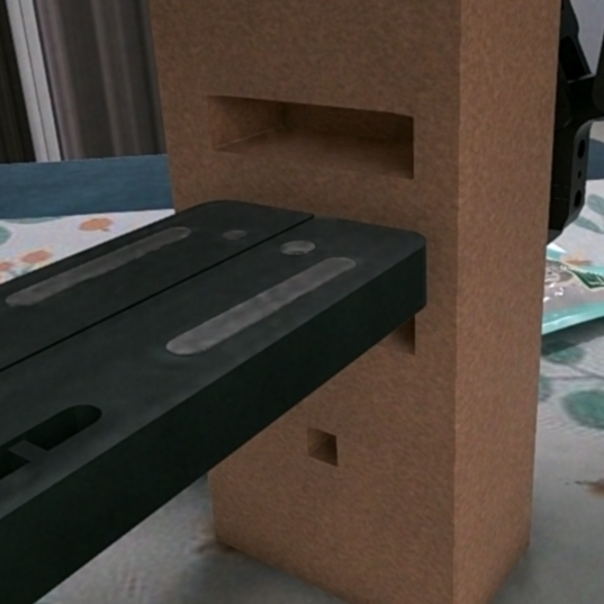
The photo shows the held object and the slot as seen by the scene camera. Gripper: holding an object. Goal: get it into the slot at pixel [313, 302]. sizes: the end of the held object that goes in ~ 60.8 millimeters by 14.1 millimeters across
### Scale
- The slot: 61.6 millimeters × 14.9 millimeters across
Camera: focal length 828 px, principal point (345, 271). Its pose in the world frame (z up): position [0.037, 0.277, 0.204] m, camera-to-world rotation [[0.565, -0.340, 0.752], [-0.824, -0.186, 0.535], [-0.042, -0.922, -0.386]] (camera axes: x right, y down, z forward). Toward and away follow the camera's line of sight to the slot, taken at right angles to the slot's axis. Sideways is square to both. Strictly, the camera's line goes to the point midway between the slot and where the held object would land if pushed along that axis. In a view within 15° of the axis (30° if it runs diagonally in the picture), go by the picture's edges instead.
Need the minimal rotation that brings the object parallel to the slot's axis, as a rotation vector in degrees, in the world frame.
[0, 0, 0]
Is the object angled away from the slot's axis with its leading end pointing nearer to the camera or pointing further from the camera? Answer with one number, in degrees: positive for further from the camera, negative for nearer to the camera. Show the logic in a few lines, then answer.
Leading end at (320, 243)
50 mm back along its center line: (155, 331)
If it were straight, that would be at (155, 331)
The difference has a component of 0.3 px further from the camera
At about 3.34 px/mm, that's 0.3 / 3.34 = 0.1 mm
Its tail end leans asin(0.1 / 50) = 0° that way
Answer: 0
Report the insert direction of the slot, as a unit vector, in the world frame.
[1.00, 0.00, 0.00]
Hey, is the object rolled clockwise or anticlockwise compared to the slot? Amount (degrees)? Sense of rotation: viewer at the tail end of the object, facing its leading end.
1 deg anticlockwise
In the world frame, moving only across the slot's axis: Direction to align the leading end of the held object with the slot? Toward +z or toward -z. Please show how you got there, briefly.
Move toward the bottom of the picture ≈ 11.6 mm, along [0.00, -0.57, -0.82]
Move further from the camera ≈ 27.9 mm, along [0.00, 0.82, -0.57]
z: 11.6 × -0.82 + 27.9 × -0.57 = -25.4 mm
Answer: -z
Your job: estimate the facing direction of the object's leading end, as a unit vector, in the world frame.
[1.00, 0.00, 0.00]
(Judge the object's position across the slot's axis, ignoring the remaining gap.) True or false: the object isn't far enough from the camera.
True
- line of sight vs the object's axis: 42 deg
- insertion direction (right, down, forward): [0.56, -0.34, 0.75]
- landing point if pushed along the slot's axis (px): (362, 220)
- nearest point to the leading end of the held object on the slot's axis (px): (271, 328)
